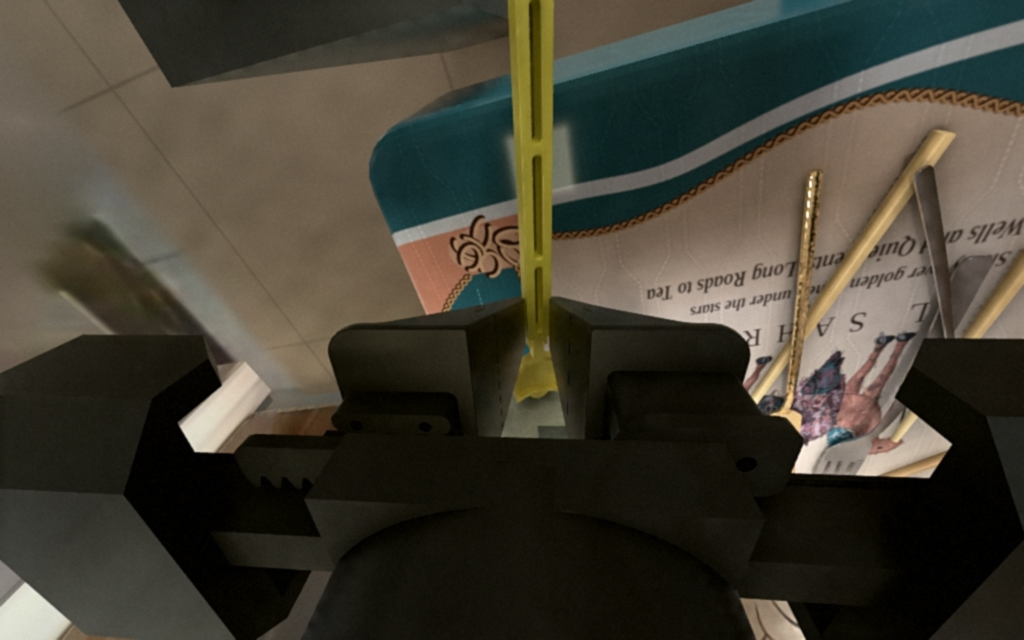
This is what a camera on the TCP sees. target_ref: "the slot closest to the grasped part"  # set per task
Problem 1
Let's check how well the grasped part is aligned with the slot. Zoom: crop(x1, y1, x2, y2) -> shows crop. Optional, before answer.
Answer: crop(450, 260, 690, 500)
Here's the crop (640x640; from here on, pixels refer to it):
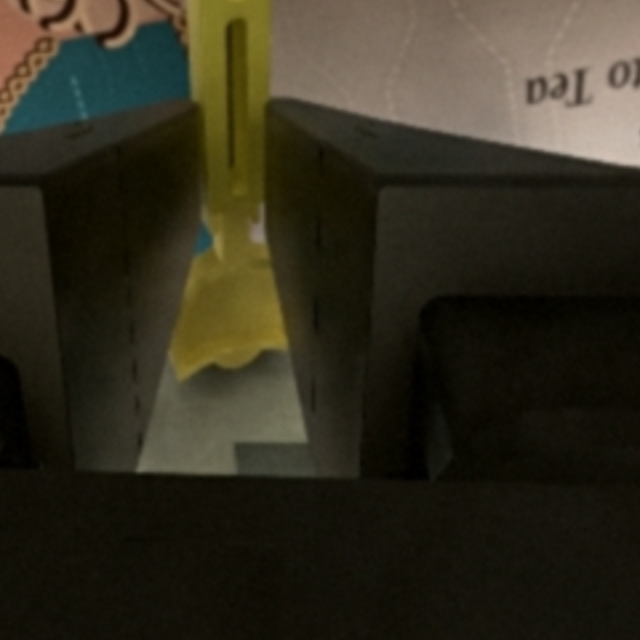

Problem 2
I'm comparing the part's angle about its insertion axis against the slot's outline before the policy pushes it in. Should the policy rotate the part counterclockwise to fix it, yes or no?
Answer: No.

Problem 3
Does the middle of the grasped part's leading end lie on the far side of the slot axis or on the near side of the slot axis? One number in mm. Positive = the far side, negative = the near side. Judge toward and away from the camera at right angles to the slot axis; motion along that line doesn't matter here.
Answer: 15.4

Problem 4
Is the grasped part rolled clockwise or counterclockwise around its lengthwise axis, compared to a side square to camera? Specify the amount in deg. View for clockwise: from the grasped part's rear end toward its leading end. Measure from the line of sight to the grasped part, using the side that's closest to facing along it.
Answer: Counterclockwise, 19 deg

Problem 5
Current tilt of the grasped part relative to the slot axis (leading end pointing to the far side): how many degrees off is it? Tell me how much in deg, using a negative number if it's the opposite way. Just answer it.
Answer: 1

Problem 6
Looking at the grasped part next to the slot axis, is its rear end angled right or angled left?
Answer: Right

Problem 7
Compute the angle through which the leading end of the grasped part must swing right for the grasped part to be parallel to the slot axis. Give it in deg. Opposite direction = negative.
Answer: 4

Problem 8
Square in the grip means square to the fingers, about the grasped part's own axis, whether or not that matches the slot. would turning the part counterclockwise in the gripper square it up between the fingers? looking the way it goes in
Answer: no
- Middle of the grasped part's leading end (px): (233,357)
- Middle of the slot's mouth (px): (311,460)
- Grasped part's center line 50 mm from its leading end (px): (228,109)
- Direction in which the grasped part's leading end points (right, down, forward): [0.06, 0.80, 0.60]
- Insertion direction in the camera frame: [0.13, 0.80, 0.58]
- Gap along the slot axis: 8.3 mm
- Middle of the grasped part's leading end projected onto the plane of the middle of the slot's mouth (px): (238,391)
